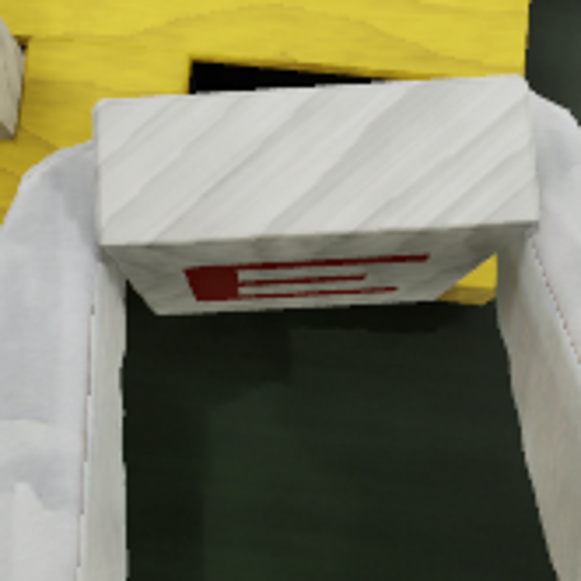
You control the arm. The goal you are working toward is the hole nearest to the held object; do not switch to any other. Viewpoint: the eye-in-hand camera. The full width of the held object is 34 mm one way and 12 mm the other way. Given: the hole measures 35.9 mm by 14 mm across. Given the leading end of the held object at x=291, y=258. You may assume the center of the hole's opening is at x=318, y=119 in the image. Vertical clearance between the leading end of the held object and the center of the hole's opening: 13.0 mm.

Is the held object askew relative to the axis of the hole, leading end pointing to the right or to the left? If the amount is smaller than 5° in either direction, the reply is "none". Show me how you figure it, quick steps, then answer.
Leading end at x=291, y=258
50 mm back along its center line: x=309, y=175
If it were straight, that would be at x=303, y=169
The difference has a component of 5.8 px to the right
At about 12.33 px/mm, that's 5.8 / 12.33 = 0.5 mm
Its rear end leans asin(0.5 / 50) = 1° that way, so its leading end points to the left
Answer: none
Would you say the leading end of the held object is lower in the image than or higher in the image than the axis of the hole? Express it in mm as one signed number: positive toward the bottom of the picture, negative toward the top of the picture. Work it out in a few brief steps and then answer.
Leading end at x=291, y=258, hole at x=318, y=119
Gap along the axis ≈ 13.0 mm
Pushed straight in, it lands at x=290, y=273
Its miss has a component of 153.4 px toward the bottom of the picture
Scale that way ≈ 7.53 px/mm
Offset = 153.4 / 7.53 = 20.4 mm
Answer: 20.4
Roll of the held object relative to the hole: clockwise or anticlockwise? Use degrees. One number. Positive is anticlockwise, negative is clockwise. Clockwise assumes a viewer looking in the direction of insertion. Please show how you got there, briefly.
Across its leading end, its midline runs from x=150, y=266 to x=435, y=250
Matched to the hole, that would run from x=150, y=243 to x=435, y=273
So it's rolled about 9° anticlockwise
Answer: 9
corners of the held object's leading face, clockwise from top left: x=147, y=216, x=431, y=200, x=439, y=300, x=152, y=315
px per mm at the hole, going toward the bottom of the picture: 7.4
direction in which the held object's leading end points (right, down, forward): [0.05, 0.15, 0.99]
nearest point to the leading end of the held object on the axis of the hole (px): x=323, y=92
